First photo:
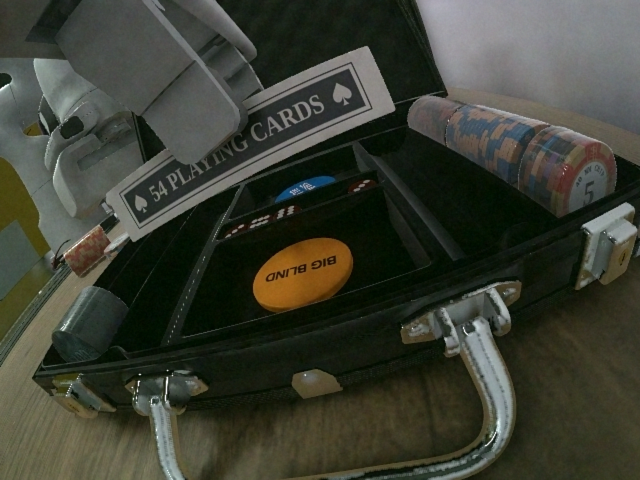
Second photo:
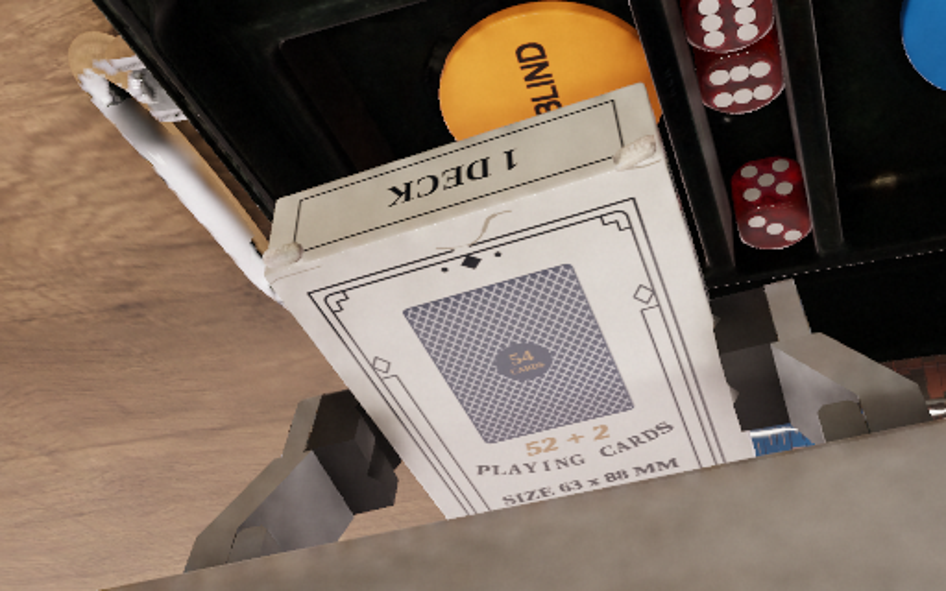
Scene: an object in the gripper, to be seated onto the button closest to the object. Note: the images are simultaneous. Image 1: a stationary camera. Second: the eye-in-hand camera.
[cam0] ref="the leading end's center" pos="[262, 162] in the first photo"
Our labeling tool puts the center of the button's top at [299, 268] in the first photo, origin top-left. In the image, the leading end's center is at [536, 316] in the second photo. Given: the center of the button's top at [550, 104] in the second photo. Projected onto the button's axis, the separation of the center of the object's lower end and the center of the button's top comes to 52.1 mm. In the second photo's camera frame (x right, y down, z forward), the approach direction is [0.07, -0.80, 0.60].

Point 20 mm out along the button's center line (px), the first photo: [282, 232]
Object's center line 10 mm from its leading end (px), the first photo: [250, 138]
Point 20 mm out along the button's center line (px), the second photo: [548, 171]
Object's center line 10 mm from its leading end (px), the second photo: [540, 355]
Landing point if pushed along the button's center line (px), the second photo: [543, 126]
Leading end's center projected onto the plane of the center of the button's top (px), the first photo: [311, 269]
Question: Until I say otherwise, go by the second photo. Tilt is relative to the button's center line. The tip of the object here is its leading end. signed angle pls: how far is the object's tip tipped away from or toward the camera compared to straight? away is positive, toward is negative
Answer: +7°
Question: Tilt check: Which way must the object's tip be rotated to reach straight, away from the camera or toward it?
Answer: The tip must be rotated 7° toward the camera.
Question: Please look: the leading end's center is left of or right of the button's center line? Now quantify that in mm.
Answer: 2 mm left
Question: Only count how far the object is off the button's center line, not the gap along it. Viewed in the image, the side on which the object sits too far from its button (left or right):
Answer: Left
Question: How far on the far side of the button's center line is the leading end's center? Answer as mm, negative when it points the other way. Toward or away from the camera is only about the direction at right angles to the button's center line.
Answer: +6
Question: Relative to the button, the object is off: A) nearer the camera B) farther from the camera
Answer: B
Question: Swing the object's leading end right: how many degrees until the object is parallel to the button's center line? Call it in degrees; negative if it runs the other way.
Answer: +5
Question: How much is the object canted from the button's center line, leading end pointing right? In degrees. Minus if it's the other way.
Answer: -5
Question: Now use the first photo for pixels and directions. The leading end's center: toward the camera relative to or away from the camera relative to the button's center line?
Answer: Toward
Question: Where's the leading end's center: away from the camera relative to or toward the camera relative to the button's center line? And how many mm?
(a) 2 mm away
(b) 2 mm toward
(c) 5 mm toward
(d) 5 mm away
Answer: c
